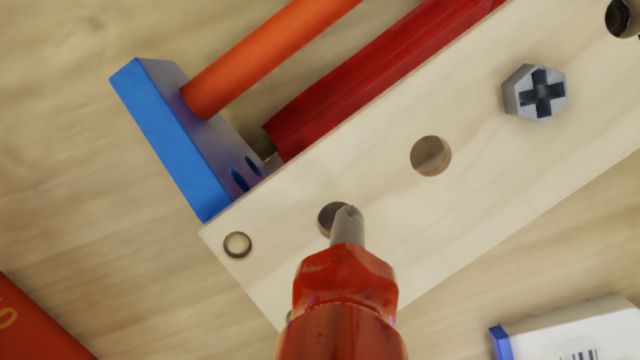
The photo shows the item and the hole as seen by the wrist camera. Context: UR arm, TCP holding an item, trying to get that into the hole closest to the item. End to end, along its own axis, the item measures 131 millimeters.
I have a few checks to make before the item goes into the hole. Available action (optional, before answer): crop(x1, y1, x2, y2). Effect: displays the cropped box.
crop(300, 160, 430, 290)
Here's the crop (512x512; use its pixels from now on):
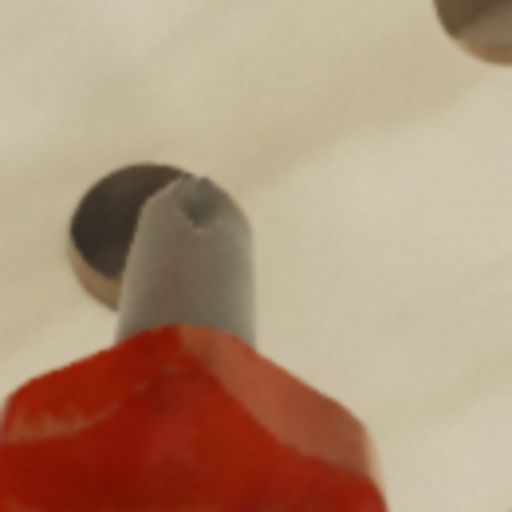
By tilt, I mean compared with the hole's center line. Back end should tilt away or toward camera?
toward
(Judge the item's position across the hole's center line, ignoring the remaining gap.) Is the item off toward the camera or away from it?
toward
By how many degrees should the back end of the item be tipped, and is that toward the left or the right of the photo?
7.2°, toward the right.
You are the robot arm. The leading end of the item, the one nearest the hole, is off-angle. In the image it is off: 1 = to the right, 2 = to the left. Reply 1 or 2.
1
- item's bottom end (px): (194, 195)
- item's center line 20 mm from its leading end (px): (189, 289)
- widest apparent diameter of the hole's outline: 160 px
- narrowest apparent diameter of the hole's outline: 151 px
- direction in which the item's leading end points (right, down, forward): [0.08, -0.30, 0.95]
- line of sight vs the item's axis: 21.1°
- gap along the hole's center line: 8.9 mm
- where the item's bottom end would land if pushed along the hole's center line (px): (186, 168)
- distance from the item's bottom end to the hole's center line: 7.7 mm
